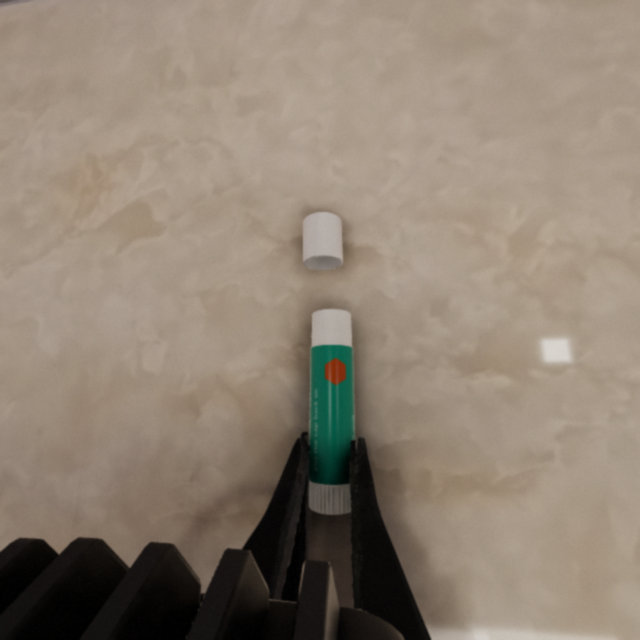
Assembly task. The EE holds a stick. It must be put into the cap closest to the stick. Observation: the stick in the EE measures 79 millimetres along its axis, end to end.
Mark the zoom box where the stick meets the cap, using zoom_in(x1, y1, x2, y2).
zoom_in(140, 180, 440, 480)
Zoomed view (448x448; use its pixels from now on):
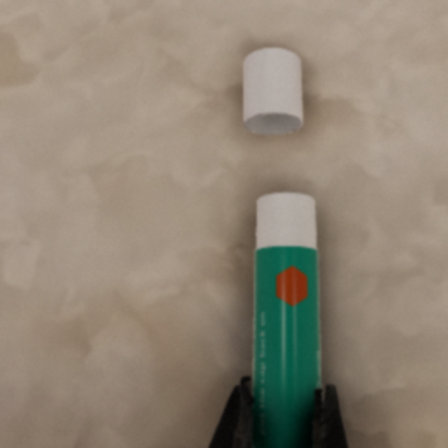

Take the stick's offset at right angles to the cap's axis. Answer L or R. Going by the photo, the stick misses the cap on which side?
R

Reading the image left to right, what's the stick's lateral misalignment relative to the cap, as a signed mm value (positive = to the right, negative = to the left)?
+3.7 mm

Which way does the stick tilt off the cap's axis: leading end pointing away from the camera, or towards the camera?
away

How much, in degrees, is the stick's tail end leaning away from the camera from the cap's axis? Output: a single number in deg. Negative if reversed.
-4

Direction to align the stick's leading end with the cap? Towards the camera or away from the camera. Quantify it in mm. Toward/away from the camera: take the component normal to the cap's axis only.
1.8 mm away

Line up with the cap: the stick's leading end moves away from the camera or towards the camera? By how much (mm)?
1.8 mm away

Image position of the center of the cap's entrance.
[273, 124]

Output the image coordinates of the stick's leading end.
[286, 200]

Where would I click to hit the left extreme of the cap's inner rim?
[244, 124]

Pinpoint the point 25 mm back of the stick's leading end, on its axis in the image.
[286, 282]

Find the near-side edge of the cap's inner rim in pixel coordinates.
[272, 112]

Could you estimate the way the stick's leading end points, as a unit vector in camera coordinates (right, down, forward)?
[0.01, -0.96, 0.27]

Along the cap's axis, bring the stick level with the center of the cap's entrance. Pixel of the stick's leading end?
[284, 121]

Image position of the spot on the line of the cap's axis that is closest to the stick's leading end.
[274, 202]

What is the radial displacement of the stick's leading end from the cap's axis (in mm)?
4.1
